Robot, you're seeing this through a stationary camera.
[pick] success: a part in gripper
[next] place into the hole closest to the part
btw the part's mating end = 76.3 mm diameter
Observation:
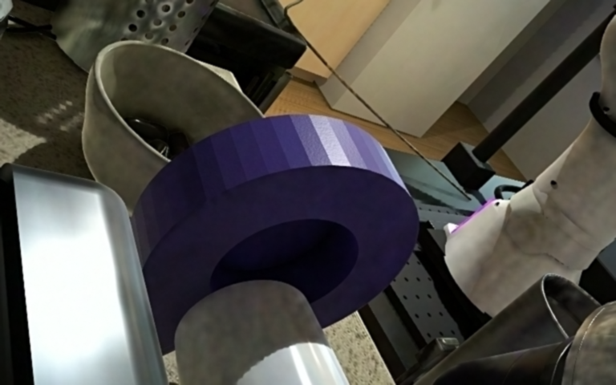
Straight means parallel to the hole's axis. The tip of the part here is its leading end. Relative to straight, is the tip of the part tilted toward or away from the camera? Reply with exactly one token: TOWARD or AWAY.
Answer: AWAY

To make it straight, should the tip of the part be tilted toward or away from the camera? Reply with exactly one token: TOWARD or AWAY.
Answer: TOWARD

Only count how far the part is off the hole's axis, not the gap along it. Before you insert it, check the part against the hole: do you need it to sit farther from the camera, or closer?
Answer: Closer

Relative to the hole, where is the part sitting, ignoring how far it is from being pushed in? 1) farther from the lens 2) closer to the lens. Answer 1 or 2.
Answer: 1

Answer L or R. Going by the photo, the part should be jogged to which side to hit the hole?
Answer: R

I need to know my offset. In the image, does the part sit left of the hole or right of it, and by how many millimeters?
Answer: Left of it, 29.7 mm
